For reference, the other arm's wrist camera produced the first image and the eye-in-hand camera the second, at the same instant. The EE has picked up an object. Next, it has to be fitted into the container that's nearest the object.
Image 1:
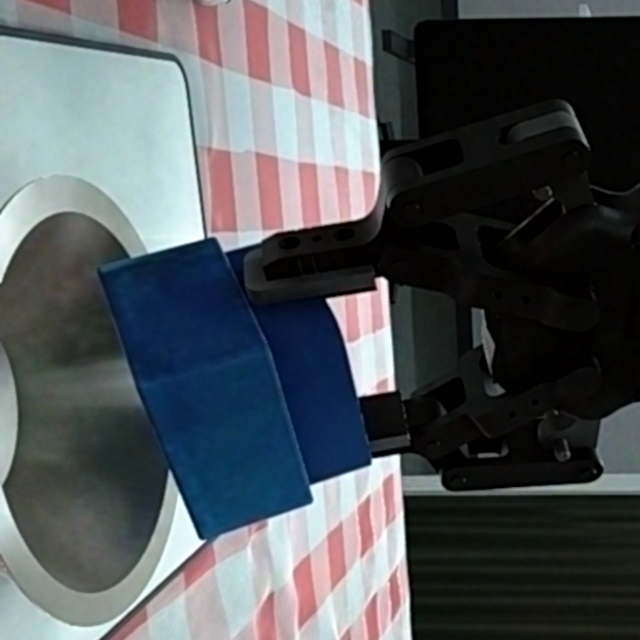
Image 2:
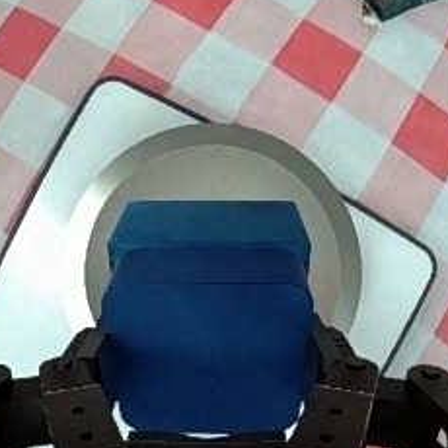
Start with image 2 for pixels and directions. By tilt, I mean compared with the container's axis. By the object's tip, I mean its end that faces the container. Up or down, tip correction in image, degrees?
Down 28°
